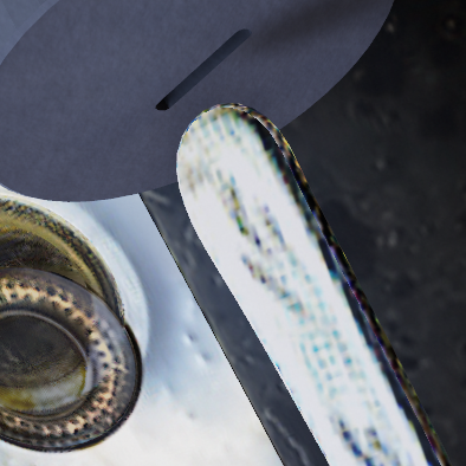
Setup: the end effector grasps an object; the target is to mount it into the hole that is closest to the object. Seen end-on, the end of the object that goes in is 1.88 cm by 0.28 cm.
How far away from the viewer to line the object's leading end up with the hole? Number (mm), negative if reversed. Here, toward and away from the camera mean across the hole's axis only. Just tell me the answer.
4

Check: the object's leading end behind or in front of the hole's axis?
in front

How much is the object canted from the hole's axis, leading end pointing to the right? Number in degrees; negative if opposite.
1.8

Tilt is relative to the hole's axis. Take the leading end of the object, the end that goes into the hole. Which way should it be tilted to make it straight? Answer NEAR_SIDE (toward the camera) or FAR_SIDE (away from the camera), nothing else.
FAR_SIDE

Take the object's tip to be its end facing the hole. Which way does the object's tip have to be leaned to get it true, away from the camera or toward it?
Away

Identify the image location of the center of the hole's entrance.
(202, 70)

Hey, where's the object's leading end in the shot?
(202, 112)

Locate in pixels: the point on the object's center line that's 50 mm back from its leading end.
(366, 424)

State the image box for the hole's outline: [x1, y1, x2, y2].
[155, 29, 251, 110]

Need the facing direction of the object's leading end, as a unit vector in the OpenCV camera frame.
[-0.47, -0.86, 0.18]

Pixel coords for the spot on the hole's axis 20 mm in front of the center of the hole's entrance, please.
(265, 179)

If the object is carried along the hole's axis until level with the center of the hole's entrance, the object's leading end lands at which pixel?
(178, 69)

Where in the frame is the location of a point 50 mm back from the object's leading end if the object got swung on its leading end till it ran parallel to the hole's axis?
(375, 416)
